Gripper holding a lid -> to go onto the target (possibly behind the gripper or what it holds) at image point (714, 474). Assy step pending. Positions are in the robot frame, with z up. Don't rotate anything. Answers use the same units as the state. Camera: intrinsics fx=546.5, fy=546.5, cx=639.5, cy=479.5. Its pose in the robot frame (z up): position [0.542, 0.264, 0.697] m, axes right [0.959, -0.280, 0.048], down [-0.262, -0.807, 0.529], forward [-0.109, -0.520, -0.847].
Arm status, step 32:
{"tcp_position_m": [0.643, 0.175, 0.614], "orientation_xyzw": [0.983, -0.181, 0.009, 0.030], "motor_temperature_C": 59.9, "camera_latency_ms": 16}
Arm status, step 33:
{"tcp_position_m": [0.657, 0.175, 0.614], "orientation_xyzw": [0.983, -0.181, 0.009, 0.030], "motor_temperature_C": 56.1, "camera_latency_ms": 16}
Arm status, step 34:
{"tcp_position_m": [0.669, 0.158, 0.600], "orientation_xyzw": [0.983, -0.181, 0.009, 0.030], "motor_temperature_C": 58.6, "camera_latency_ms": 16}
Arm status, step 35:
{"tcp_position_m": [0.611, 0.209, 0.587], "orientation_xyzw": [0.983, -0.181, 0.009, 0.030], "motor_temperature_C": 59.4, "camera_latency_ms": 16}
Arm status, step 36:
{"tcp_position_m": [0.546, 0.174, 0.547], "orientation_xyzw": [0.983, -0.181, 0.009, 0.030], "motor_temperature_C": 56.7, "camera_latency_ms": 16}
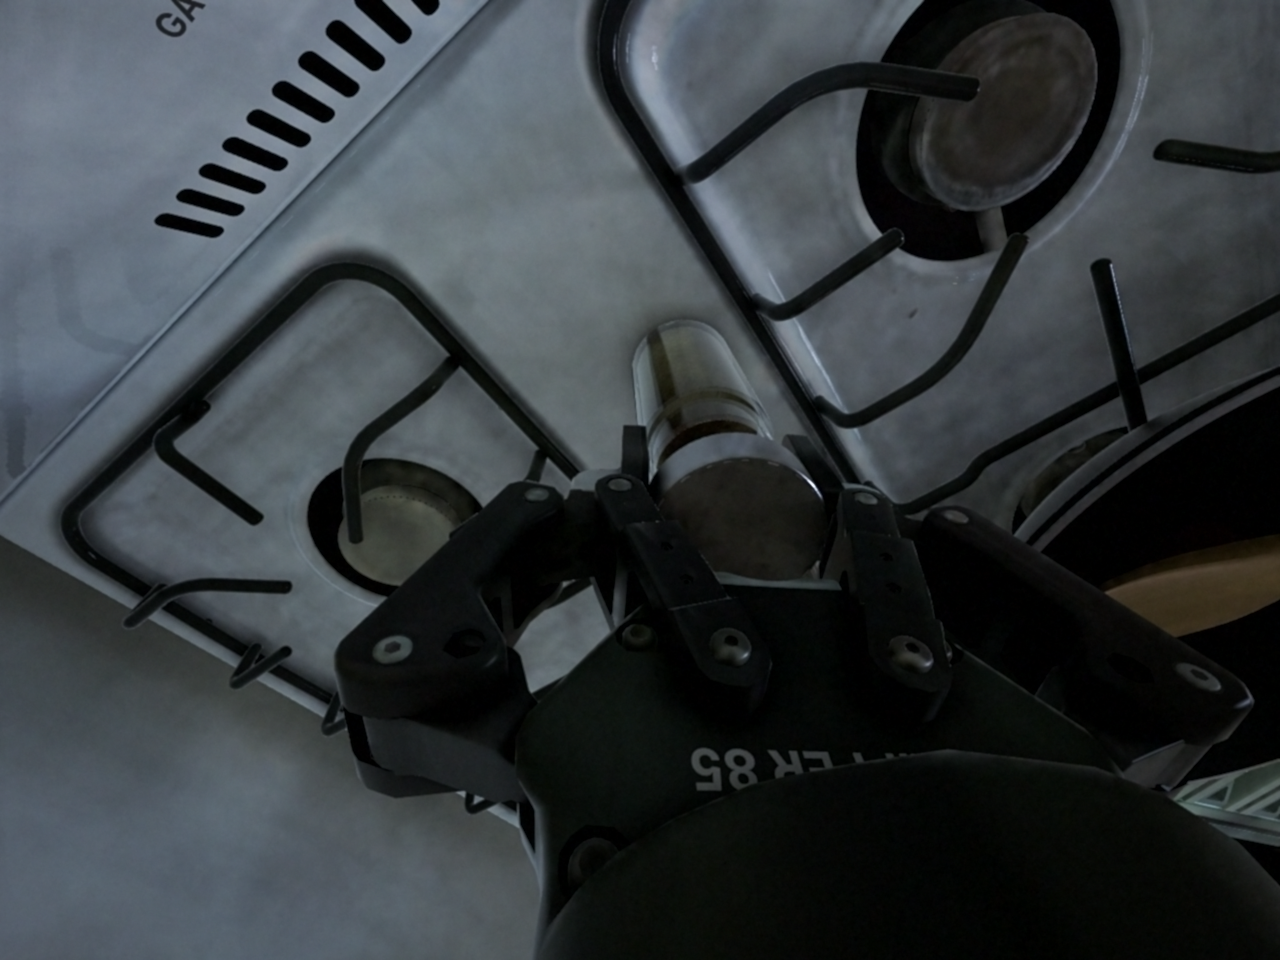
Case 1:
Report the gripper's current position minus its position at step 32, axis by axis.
[-0.097, -0.001, -0.067]
